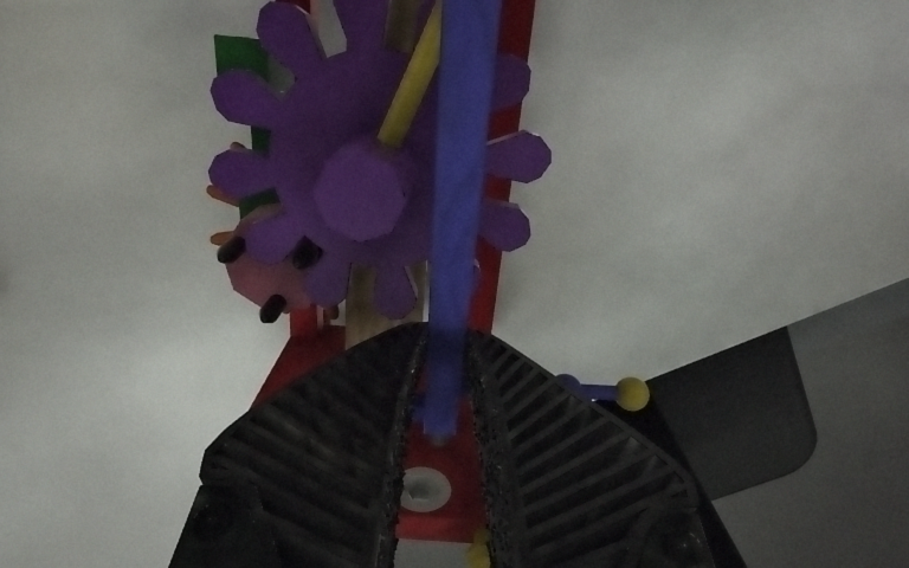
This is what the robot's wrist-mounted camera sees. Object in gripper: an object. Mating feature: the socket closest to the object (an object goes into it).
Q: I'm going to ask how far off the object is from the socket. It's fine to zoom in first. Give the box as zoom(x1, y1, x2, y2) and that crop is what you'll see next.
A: zoom(340, 360, 540, 560)
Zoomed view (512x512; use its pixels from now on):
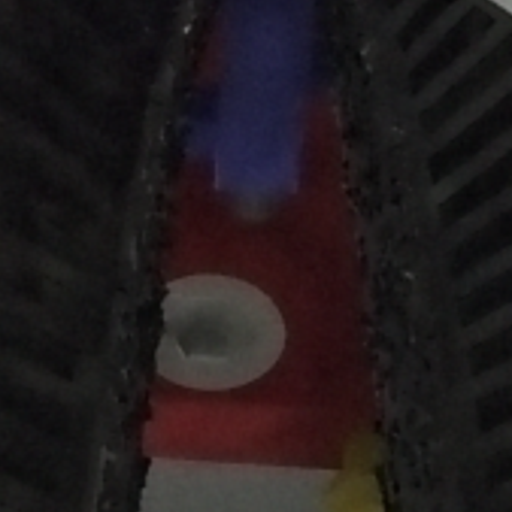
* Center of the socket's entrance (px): (210, 331)
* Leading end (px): (253, 207)
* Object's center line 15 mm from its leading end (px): (260, 113)
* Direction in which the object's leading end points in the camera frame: [-0.06, 0.78, 0.62]
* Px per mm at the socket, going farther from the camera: 7.7
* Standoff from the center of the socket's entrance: 0.0094 m
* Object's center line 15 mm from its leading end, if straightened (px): (265, 86)
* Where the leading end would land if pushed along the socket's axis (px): (246, 277)
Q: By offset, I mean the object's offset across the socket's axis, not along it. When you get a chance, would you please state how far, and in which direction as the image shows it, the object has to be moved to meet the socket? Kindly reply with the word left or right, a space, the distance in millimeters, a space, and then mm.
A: left 3.2 mm
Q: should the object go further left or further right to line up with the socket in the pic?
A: further left
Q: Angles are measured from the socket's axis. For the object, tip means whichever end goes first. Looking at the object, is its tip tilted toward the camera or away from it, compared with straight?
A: away
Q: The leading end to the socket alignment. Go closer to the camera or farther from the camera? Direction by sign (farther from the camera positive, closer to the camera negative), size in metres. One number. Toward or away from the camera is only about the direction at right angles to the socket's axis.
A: -0.0078
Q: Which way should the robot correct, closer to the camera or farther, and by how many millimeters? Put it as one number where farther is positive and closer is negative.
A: -7.8 mm
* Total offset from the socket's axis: 0.0084 m
